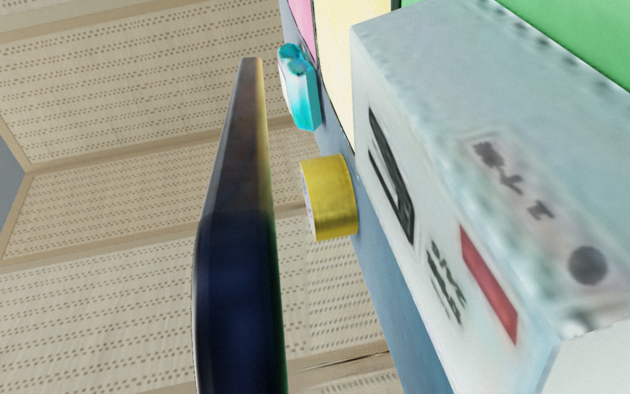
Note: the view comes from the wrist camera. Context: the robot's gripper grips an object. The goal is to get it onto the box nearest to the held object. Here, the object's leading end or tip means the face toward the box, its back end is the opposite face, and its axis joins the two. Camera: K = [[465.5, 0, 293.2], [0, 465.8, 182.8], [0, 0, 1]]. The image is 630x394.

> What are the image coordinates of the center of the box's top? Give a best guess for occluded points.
(405, 209)
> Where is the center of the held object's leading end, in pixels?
(275, 234)
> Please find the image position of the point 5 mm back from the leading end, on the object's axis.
(258, 236)
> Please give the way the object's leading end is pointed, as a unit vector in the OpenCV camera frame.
[1.00, -0.08, 0.05]
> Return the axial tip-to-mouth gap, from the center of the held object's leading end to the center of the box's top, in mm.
38.7 mm
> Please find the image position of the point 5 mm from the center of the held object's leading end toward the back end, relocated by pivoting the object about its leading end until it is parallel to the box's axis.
(258, 238)
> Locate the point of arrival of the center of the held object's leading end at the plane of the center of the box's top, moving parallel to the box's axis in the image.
(405, 208)
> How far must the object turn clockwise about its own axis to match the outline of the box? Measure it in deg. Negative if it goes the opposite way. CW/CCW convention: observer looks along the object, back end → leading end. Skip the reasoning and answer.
17
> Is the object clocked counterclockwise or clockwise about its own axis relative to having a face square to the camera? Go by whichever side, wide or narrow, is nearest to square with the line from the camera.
Clockwise
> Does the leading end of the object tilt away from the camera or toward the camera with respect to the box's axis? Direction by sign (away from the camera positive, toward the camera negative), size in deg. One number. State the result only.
1
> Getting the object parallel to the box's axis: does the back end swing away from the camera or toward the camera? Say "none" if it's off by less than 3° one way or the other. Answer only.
none
